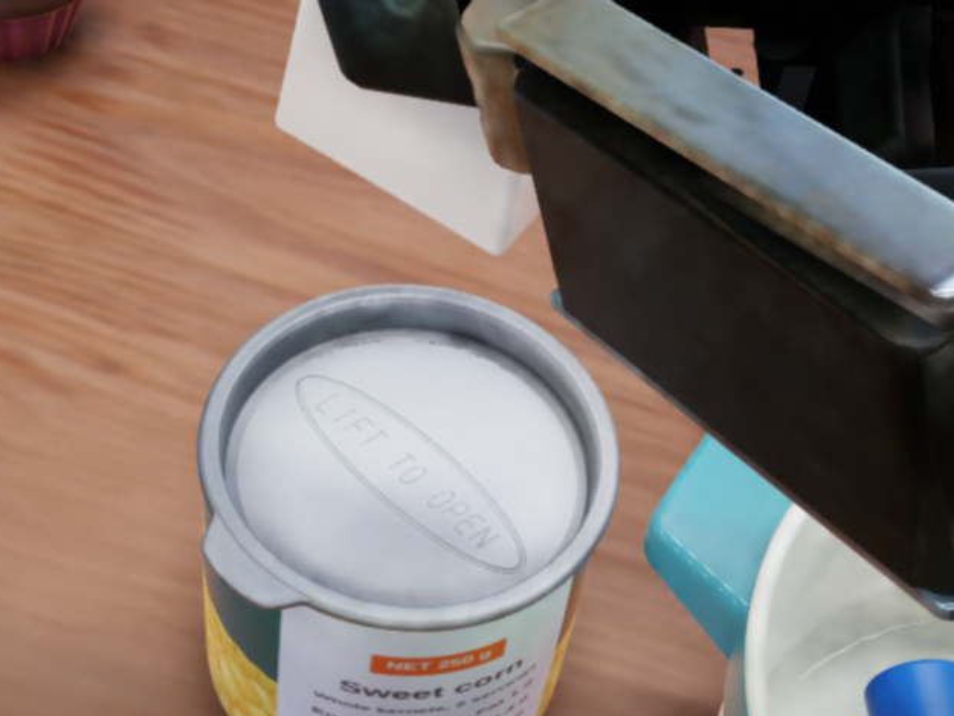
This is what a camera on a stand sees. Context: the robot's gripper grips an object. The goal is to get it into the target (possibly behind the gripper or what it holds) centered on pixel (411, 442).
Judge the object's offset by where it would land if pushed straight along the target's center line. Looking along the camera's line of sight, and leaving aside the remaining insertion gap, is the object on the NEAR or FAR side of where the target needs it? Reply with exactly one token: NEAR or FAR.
FAR

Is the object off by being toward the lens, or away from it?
Away from the lens, 3.9 mm.

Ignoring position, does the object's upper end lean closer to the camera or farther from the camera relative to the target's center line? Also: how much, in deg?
1° closer

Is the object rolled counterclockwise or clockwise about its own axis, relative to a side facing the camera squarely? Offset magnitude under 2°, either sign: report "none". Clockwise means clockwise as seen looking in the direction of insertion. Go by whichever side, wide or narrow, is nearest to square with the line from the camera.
Clockwise

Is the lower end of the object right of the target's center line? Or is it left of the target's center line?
Right

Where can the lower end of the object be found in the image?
(457, 120)

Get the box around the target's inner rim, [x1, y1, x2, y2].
[221, 298, 598, 604]

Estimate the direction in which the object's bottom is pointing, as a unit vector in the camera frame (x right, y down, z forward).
[-0.16, 0.60, 0.78]

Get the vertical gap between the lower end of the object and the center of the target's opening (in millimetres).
65.7

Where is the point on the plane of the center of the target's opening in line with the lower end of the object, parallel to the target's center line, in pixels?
(420, 423)
